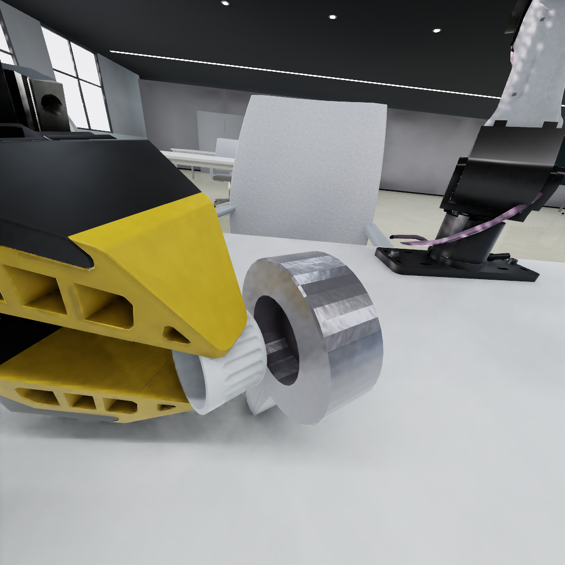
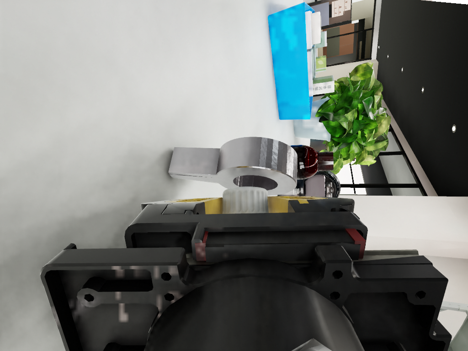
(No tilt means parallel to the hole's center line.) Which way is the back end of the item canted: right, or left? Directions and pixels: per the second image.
It's canted right.
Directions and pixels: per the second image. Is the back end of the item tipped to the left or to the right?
right
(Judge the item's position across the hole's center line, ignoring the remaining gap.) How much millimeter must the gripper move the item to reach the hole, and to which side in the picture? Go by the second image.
6 mm to the right
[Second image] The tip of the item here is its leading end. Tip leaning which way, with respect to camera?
Toward the camera.
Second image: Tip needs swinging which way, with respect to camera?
Away from the camera.
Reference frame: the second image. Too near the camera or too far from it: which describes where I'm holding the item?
Too near the camera.
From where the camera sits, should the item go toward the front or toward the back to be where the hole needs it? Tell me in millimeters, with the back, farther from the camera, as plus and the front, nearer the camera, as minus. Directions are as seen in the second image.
+6 mm
